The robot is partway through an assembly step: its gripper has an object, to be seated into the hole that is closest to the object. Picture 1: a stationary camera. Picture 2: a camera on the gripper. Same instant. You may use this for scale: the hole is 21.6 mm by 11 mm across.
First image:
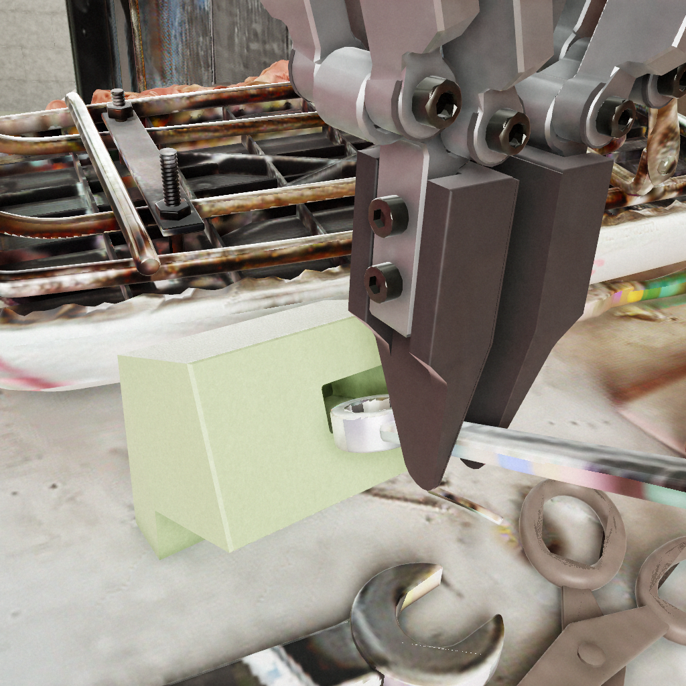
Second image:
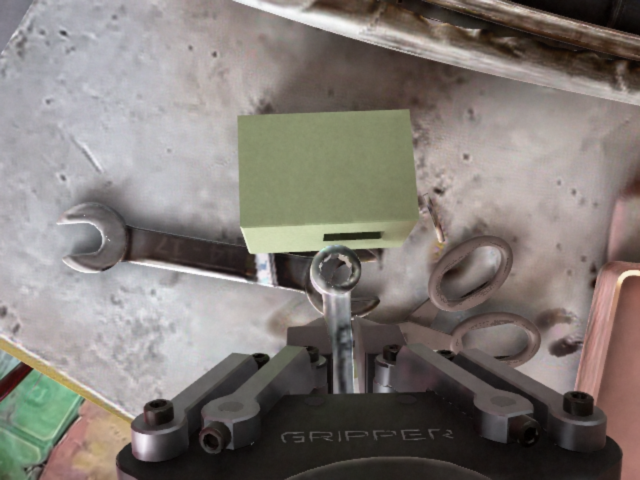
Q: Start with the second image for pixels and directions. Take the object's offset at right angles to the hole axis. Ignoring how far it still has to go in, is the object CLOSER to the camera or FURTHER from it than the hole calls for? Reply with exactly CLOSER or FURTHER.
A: FURTHER

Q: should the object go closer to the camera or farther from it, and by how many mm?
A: closer to the camera, 1.9 mm

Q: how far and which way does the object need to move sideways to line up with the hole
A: 7.0 mm right

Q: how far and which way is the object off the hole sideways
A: 7.0 mm left

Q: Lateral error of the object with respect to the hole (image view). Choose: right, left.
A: Left
